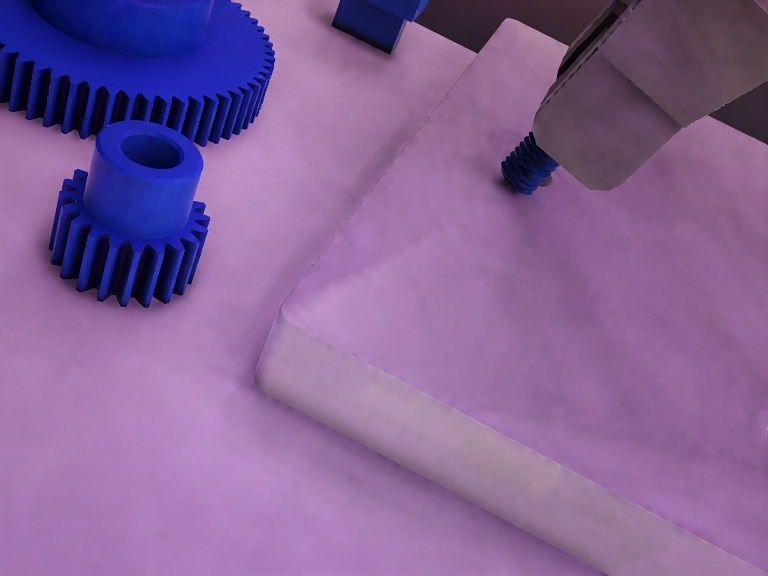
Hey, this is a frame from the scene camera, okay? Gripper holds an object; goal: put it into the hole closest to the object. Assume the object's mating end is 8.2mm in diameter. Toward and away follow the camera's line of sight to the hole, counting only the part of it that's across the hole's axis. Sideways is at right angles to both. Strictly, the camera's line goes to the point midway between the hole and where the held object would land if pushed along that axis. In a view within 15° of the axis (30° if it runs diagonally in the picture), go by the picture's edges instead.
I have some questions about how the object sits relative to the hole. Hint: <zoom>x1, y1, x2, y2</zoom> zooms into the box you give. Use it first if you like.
<zoom>450, 120, 580, 250</zoom>
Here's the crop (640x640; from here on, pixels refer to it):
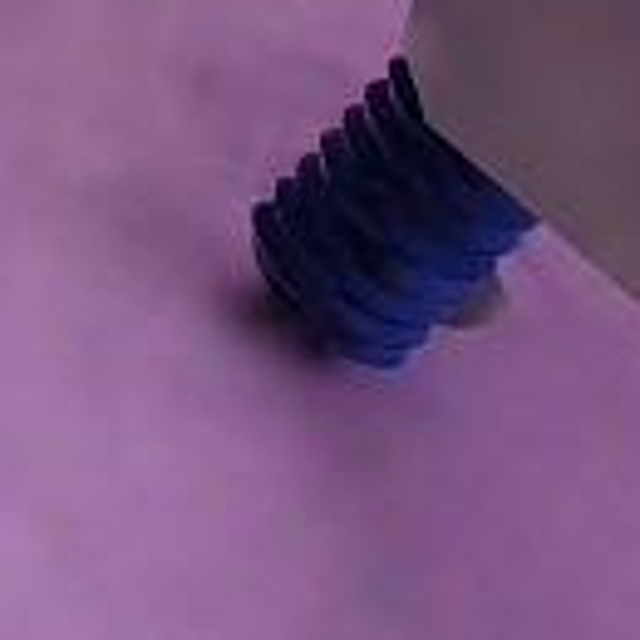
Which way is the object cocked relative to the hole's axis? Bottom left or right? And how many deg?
16° left
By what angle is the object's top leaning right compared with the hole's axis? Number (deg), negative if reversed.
16
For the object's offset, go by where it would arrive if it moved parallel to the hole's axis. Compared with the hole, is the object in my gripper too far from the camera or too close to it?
It's too close to the camera.
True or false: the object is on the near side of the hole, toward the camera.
True
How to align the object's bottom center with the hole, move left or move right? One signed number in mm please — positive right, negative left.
1.9
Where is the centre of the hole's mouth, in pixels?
(399, 254)
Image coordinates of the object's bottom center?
(324, 290)
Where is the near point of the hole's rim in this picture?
(376, 300)
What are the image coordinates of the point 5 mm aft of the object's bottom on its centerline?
(411, 200)
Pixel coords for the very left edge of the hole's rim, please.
(297, 202)
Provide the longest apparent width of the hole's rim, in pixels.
227
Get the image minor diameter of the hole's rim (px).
100
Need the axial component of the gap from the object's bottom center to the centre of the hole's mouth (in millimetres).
1.3
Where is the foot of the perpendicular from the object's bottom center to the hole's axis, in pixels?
(414, 227)
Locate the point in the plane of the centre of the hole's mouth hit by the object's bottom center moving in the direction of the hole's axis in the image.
(309, 318)
